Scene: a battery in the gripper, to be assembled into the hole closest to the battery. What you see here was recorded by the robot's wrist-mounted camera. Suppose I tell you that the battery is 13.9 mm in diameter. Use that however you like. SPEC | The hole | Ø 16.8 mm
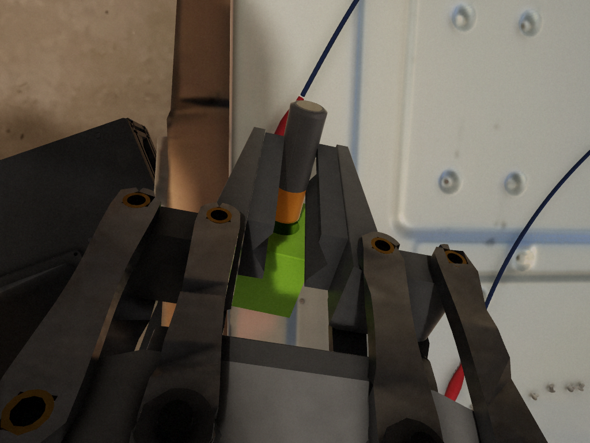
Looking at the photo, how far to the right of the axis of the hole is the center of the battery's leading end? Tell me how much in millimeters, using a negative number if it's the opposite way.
0
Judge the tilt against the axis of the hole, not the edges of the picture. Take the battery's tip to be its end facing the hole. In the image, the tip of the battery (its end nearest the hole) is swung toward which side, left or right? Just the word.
right
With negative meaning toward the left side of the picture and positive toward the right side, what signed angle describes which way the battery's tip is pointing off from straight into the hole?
+3°
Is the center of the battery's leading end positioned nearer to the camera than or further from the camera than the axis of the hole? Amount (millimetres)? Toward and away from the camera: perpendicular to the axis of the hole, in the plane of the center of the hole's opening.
Further, 2 mm
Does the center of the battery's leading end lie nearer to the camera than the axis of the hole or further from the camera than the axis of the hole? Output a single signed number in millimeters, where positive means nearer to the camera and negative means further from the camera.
-2
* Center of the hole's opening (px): (280, 222)
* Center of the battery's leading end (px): (282, 217)
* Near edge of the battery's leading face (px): (280, 225)
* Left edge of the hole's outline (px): (262, 216)
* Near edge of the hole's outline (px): (277, 233)
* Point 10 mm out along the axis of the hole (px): (286, 204)
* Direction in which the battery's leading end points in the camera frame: [-0.21, 0.79, 0.57]
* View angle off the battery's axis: 55°
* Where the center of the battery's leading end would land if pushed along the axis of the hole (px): (281, 220)
